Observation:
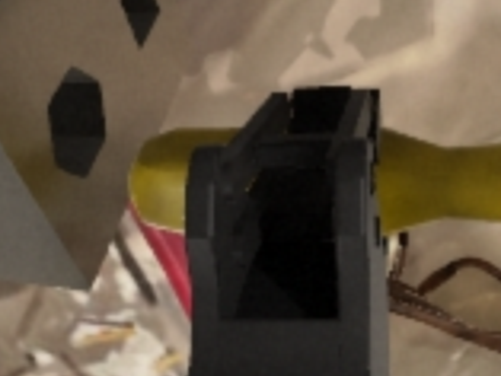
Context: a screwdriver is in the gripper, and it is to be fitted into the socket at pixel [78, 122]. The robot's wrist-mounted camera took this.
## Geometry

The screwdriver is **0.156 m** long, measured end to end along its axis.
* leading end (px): (138, 182)
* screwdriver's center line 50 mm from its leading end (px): (340, 184)
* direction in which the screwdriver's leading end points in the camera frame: [-0.94, 0.00, 0.35]
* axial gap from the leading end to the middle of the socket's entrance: 10 mm
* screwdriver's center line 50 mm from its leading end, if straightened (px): (338, 193)

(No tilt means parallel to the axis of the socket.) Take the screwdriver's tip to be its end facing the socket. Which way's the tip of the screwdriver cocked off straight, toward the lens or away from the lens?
Toward

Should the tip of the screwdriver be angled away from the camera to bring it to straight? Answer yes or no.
yes

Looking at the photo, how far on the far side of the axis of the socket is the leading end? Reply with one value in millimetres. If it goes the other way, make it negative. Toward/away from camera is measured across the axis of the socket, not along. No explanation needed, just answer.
+12

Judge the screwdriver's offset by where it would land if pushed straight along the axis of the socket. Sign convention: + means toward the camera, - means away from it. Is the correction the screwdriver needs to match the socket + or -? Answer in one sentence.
The correction is +.

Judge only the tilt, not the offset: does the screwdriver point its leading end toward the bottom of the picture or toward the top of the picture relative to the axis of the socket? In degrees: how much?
down, 2 degrees

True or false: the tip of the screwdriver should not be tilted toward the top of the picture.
False
